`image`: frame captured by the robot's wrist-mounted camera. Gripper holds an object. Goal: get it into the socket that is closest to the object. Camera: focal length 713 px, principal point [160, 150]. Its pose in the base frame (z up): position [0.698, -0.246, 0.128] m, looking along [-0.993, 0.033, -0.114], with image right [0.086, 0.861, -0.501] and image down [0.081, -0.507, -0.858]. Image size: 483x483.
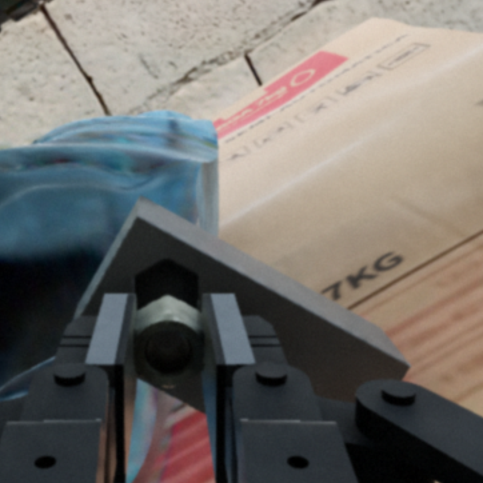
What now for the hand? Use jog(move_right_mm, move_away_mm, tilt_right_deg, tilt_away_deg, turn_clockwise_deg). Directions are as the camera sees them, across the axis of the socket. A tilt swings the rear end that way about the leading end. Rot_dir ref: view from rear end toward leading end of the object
jog(-0.2, 1.9, 0, -4, 0)
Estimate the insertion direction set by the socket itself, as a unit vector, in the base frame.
[-0.99, 0.10, 0.00]
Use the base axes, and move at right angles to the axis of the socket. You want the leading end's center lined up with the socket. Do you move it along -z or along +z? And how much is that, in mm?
2 mm -z
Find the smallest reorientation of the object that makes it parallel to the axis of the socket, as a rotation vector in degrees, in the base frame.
[0, -4, 2]
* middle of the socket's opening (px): [166, 294]
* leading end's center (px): [167, 329]
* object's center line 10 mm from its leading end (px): [168, 351]
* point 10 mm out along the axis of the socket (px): [166, 308]
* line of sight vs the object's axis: 25.9°
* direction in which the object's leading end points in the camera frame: [0.00, -0.20, 0.98]
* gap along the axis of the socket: 28 mm
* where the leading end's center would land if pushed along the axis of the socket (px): [167, 287]
